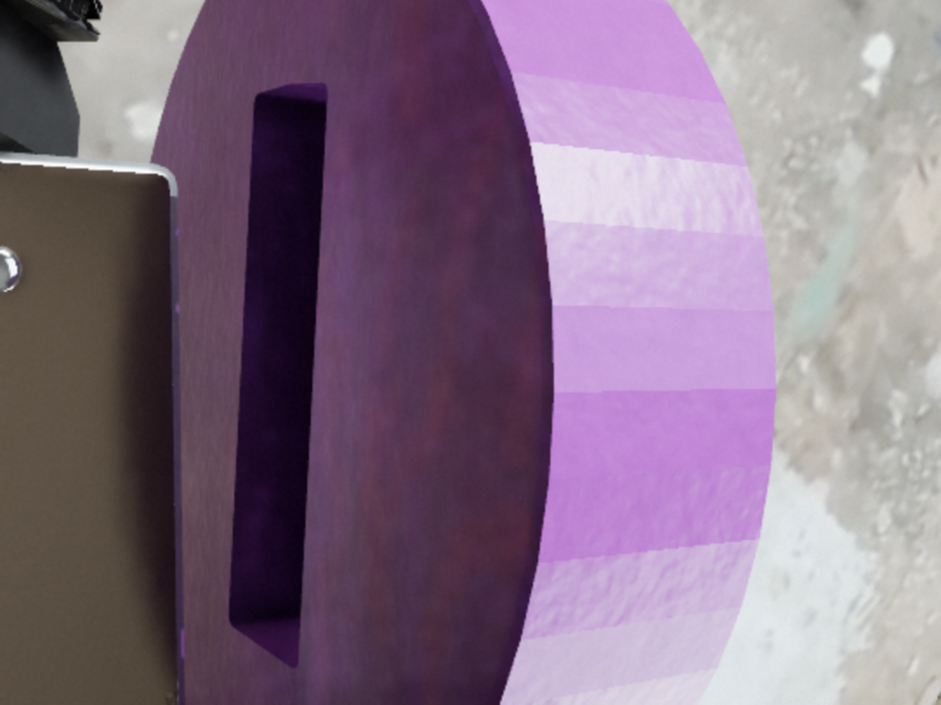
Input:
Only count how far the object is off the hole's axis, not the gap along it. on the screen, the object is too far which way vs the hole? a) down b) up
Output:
a

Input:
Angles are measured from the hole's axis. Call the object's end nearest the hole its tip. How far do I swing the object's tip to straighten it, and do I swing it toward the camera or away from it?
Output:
3°, toward the camera

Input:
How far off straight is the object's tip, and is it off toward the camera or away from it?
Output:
3°, away from the camera

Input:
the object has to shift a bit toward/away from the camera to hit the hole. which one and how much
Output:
toward, 2.7 mm

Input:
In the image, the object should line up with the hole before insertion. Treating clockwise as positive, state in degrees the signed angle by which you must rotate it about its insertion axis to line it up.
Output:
+8°

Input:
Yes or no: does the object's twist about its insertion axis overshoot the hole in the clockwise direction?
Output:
No
